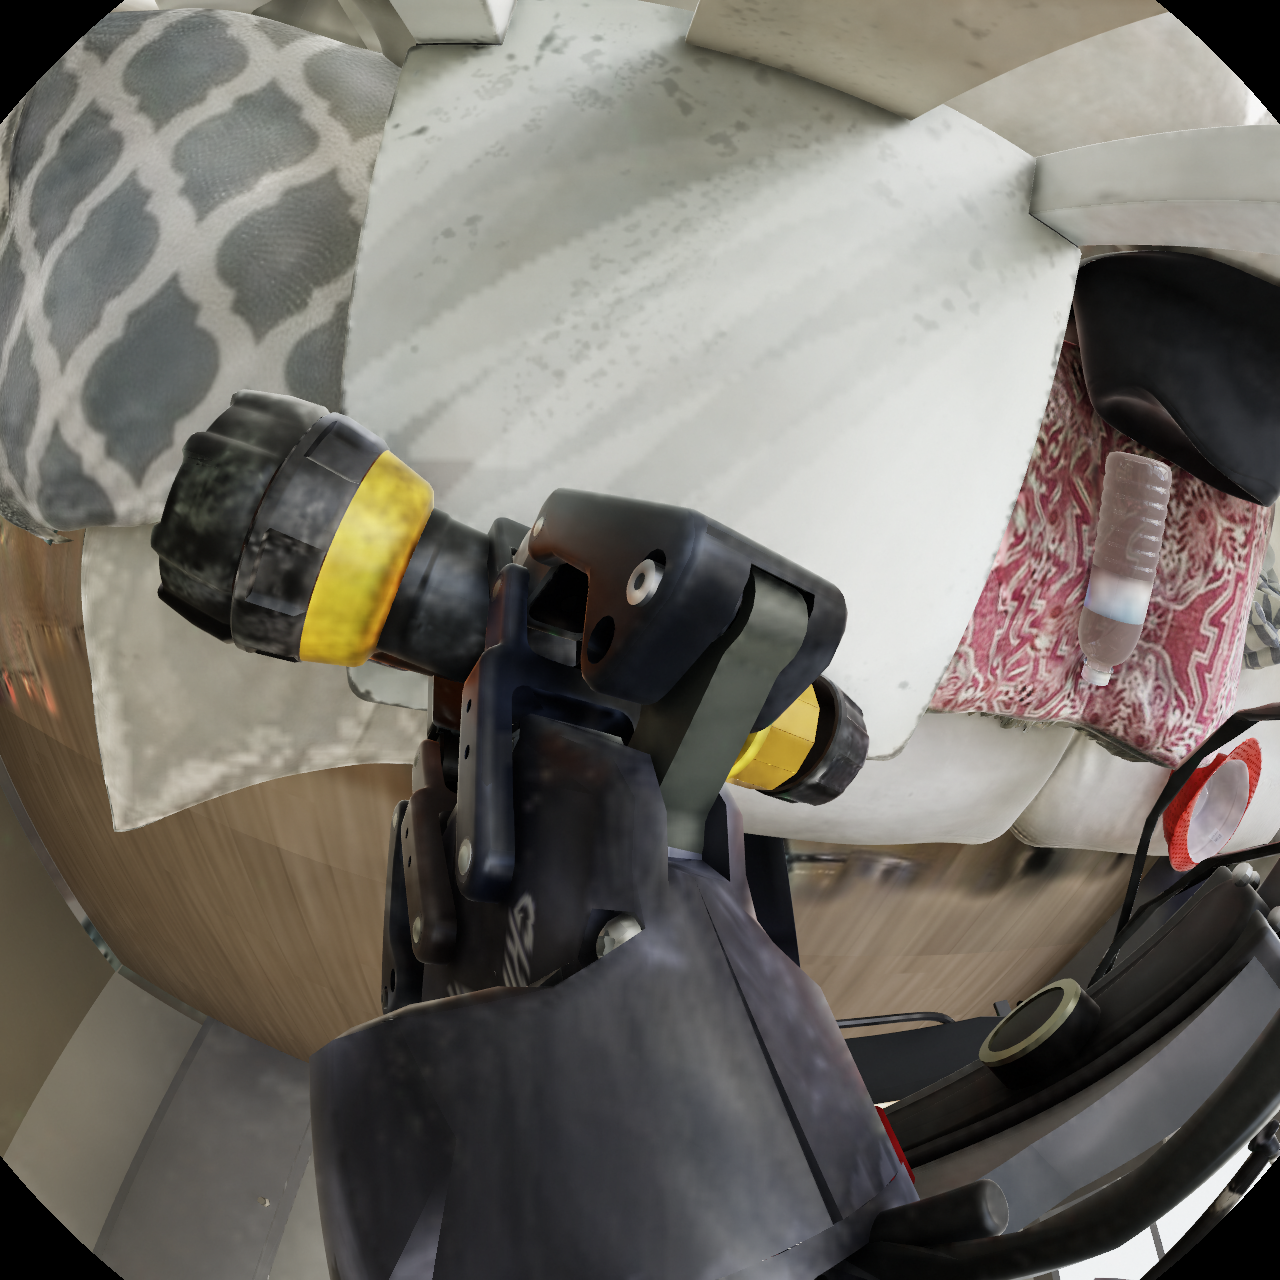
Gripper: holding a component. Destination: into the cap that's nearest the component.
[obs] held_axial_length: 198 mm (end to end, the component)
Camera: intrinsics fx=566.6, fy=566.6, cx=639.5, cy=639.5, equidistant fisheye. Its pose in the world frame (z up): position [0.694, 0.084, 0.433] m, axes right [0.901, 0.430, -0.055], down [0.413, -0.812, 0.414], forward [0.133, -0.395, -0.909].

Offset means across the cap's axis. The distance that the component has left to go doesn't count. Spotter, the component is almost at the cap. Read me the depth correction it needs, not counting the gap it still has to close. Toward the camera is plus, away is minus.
-8.4 mm
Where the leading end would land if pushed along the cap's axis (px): [795, 743]
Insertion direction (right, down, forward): [0.79, 0.48, 0.40]
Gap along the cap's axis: 13.6 mm
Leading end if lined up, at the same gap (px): [763, 716]
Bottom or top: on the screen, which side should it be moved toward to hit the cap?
top
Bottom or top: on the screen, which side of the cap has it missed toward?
bottom
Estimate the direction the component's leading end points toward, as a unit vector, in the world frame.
[0.96, -0.10, -0.27]
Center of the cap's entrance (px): [786, 730]
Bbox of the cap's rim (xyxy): [743, 676, 834, 788]
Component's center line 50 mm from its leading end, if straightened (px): [667, 667]
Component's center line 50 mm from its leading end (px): [659, 685]
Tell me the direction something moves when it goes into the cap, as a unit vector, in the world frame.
[0.96, -0.21, -0.21]
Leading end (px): [772, 729]
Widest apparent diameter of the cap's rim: 120 px
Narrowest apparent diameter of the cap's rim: 79 px
